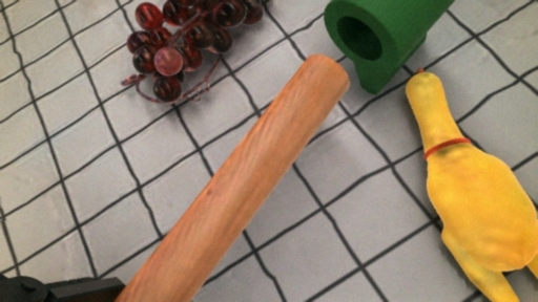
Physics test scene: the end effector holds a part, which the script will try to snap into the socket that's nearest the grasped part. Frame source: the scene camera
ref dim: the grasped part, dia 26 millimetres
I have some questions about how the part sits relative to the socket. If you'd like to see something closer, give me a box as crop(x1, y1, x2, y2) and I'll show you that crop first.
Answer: crop(190, 0, 450, 260)
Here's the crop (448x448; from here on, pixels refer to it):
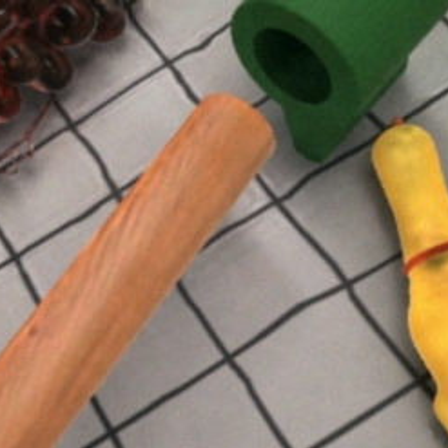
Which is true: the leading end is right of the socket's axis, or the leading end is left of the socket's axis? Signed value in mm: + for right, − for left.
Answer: 0.0
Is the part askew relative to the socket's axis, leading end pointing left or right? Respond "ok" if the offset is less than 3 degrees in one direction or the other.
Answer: left
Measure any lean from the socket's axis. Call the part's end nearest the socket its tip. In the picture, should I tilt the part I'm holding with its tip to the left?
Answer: No
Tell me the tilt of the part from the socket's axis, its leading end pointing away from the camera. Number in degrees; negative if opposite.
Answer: 8
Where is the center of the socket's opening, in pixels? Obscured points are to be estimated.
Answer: (291, 67)
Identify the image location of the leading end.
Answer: (238, 124)
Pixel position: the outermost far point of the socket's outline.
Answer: (275, 84)
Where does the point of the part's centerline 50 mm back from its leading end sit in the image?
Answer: (140, 252)
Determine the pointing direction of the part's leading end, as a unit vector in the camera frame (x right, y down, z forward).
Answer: [0.59, -0.77, 0.26]
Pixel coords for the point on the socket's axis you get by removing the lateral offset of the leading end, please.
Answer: (238, 124)
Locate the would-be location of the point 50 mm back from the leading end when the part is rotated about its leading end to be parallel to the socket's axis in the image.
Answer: (125, 246)
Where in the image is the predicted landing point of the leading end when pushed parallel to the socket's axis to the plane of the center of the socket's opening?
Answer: (291, 67)
